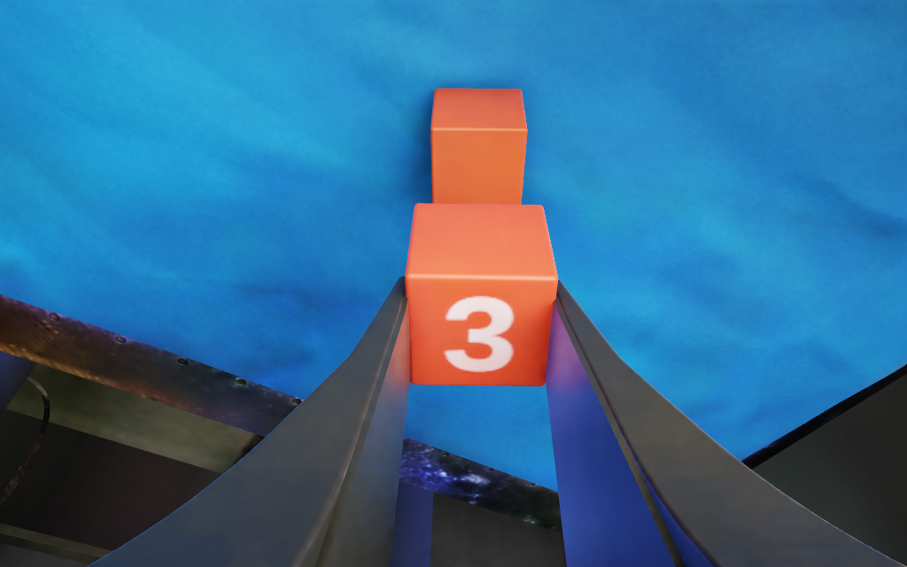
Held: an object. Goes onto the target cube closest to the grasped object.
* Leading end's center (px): [477, 256]
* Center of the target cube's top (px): [477, 171]
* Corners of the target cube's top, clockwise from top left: [429, 127], [528, 128], [521, 210], [432, 209]
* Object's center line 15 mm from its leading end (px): [478, 293]
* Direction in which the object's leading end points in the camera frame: [0.01, -0.58, 0.81]
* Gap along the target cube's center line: 55.4 mm
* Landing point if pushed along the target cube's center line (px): [475, 145]
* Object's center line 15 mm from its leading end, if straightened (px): [477, 297]
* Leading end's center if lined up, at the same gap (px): [479, 284]
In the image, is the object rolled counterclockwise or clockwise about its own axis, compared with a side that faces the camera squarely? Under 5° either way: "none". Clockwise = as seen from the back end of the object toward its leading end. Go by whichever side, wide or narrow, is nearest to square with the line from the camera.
none
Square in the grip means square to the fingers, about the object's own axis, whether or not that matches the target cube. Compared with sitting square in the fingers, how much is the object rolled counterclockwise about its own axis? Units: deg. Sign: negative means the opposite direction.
0.1
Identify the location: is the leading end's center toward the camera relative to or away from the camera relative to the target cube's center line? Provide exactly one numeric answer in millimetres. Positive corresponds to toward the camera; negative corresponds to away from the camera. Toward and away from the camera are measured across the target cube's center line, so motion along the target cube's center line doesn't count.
9.2
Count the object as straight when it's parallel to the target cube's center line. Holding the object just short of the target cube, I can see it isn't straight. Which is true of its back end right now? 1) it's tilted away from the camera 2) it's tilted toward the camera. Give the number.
2
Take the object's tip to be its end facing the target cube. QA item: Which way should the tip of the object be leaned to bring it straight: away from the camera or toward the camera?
The tip should be leaned 5.3° toward the camera.
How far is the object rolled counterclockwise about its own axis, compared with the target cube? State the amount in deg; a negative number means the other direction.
-0.2
